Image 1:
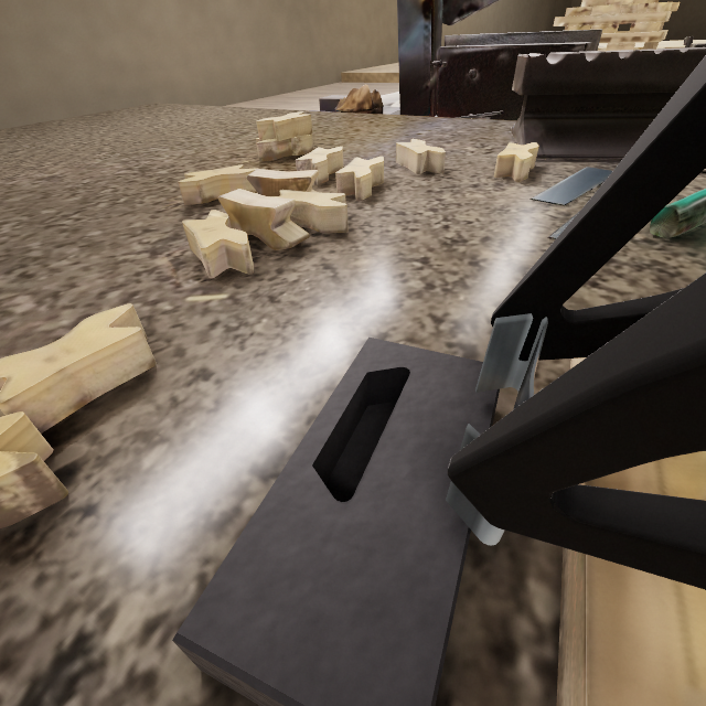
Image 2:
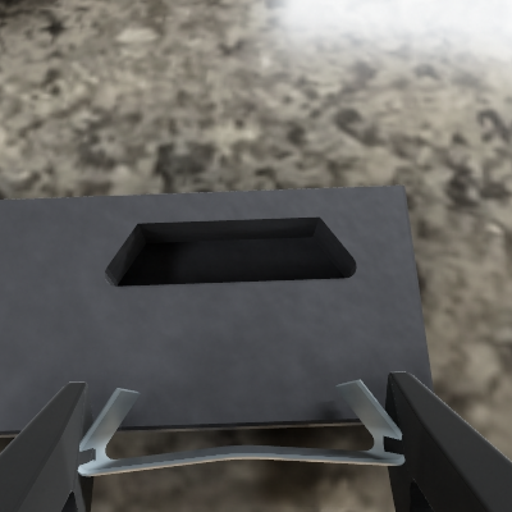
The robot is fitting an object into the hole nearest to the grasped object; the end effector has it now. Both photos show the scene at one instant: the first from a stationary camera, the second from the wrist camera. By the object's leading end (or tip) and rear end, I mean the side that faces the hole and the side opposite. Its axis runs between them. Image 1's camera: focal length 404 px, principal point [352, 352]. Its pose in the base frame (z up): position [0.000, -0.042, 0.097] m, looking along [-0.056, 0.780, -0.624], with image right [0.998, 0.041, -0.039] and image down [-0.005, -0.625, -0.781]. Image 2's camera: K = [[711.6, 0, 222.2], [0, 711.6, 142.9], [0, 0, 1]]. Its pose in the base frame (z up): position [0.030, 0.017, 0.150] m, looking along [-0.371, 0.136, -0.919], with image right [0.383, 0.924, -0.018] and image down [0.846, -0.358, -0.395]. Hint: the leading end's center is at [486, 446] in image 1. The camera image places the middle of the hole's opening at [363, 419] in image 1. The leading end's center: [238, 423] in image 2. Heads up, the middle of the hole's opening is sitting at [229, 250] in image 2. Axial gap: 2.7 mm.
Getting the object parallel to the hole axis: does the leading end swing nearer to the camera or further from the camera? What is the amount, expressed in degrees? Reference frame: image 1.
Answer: 0°
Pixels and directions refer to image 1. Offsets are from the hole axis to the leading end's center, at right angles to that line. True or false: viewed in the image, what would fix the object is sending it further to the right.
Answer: False
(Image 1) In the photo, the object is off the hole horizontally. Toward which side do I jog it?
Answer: The left side
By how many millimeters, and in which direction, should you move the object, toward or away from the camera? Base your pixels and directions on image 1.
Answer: 5 mm away from the camera
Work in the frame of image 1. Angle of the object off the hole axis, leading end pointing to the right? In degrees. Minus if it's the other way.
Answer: -3
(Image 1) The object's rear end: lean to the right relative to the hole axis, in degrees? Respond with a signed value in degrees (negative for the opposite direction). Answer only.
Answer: 3
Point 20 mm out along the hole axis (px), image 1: [361, 360]
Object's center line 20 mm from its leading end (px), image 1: [508, 383]
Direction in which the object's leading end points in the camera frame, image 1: [-0.01, 0.77, 0.64]
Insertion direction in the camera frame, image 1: [0.04, 0.78, 0.62]
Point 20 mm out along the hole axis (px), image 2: [228, 219]
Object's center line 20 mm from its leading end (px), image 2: [240, 426]
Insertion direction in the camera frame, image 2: [0.02, 0.40, 0.92]
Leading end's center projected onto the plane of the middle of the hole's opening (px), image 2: [238, 423]
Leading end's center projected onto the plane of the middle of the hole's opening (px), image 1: [484, 453]
